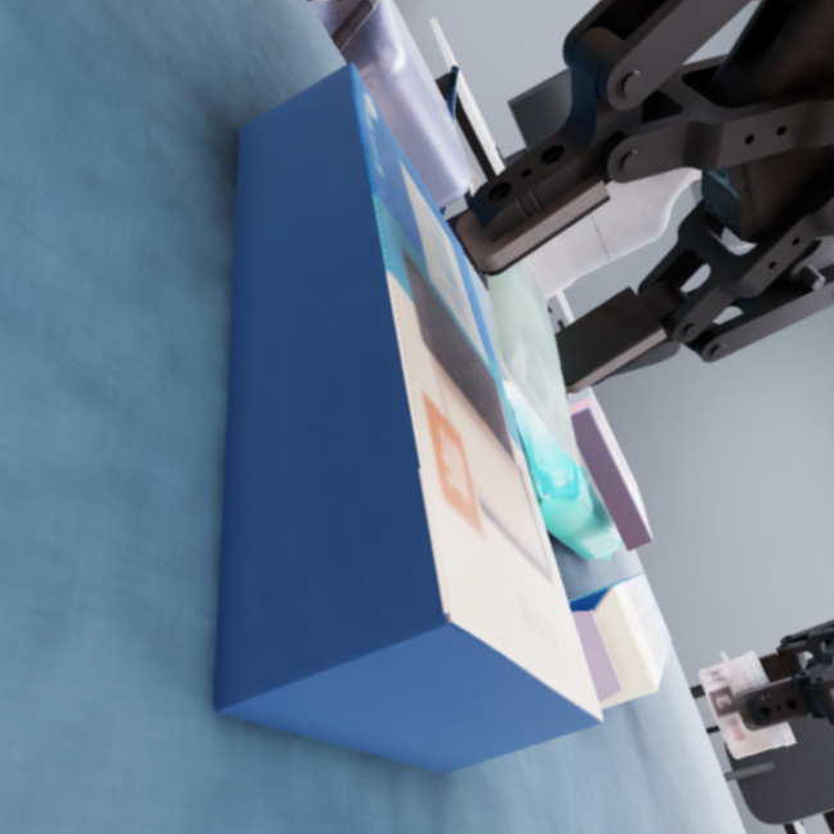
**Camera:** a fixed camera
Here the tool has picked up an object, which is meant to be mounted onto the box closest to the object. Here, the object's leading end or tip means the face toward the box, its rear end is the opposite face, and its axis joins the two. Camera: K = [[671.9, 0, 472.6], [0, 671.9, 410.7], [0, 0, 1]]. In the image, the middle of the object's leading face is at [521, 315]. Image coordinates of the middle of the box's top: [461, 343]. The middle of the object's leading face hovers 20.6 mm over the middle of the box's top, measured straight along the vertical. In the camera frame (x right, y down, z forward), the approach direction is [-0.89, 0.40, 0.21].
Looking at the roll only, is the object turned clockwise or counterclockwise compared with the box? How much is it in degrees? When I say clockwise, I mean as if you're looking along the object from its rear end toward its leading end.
Counterclockwise, 0.1 deg

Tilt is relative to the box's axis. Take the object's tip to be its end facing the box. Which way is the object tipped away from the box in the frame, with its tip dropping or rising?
rising

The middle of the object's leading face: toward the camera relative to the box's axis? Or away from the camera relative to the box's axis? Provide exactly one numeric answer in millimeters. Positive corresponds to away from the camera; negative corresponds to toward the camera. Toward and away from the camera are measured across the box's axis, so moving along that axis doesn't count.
-1.0

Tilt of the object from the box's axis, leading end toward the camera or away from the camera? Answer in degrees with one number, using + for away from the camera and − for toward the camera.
7.1
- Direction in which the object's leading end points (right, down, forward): [-0.88, 0.34, 0.33]
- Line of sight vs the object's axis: 77.8 deg
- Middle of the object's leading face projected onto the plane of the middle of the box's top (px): [461, 343]
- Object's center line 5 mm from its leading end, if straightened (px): [536, 308]
